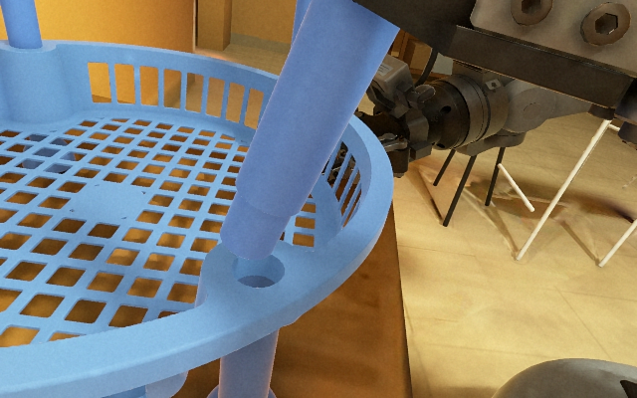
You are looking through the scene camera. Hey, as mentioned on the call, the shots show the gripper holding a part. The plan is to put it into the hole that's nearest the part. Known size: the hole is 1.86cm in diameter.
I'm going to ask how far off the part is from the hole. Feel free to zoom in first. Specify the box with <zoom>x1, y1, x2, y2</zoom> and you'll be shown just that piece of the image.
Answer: <zoom>120, 0, 500, 380</zoom>
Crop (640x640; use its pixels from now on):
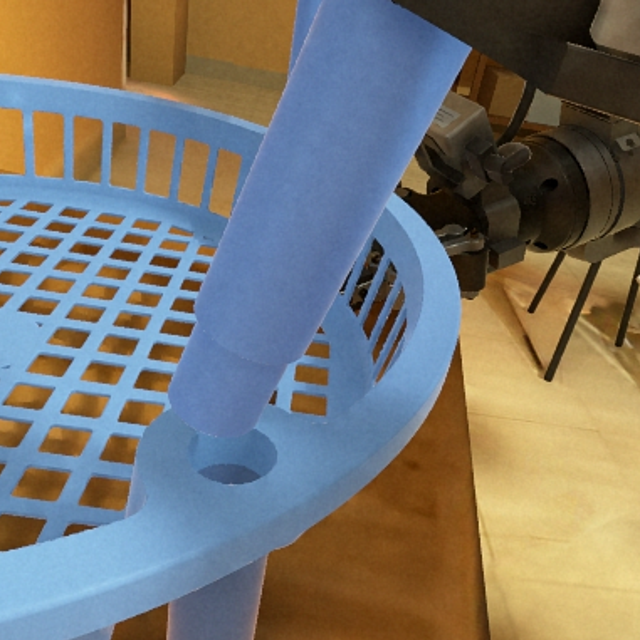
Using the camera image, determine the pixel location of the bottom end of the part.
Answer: [212, 406]
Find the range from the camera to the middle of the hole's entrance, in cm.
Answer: 14.7 cm
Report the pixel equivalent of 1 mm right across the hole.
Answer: 4.8
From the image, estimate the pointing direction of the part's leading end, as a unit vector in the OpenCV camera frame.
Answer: [-0.43, 0.76, 0.48]
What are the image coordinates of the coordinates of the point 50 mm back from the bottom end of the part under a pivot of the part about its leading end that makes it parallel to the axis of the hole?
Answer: [236, 148]
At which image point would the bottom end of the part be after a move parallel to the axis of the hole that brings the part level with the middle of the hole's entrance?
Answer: [206, 470]
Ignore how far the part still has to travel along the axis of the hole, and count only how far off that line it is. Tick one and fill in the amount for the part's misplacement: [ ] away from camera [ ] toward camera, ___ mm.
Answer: Toward camera, 6.2 mm
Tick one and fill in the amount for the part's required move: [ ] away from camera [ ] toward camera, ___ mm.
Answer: Away from camera, 6.2 mm
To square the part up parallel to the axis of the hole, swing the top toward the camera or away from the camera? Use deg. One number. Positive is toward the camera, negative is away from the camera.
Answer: -2
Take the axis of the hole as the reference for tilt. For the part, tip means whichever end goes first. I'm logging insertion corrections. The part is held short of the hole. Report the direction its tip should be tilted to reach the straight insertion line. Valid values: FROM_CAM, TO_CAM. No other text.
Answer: TO_CAM
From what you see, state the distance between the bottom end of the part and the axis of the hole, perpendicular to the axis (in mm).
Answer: 7.9 mm
